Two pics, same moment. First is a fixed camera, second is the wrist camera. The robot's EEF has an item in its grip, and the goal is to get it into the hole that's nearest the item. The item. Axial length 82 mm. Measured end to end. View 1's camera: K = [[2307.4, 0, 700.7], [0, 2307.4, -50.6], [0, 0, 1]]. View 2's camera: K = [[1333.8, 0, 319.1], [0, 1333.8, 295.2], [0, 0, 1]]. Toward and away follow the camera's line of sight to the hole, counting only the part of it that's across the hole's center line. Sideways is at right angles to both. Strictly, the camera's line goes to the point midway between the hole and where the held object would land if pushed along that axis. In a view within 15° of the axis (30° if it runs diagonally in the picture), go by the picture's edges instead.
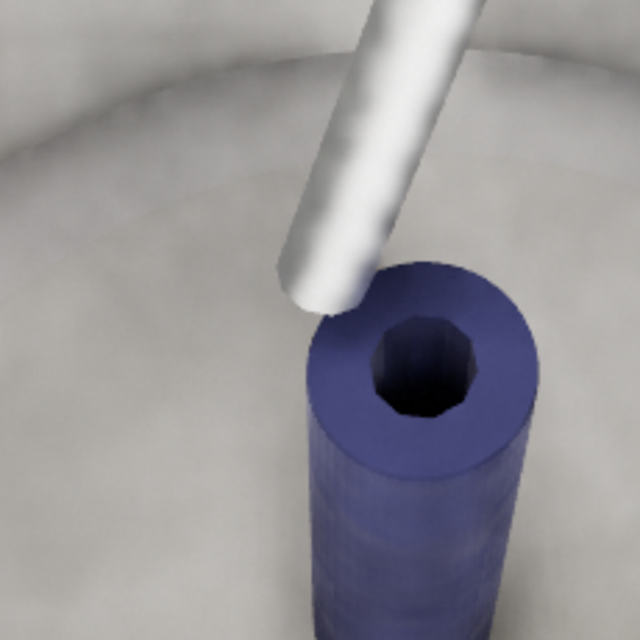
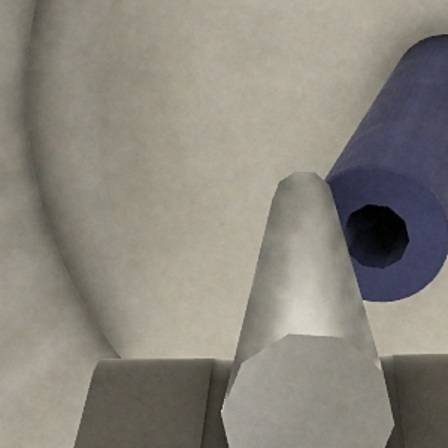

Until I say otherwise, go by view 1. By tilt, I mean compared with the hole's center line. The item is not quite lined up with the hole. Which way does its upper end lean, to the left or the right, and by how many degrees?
To the right, 14°
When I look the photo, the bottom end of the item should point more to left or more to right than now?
right
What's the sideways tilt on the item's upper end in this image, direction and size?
Right, 14°
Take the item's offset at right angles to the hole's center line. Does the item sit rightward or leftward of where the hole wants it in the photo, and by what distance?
Leftward, 6 mm
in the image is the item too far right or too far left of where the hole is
too far left
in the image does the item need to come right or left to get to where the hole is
right
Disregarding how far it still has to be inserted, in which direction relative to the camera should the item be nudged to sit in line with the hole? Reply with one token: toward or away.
toward
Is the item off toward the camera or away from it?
away
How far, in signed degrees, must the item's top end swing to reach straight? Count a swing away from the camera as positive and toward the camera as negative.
-16°
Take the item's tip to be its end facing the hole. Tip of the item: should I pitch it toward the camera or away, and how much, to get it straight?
Away, 16°
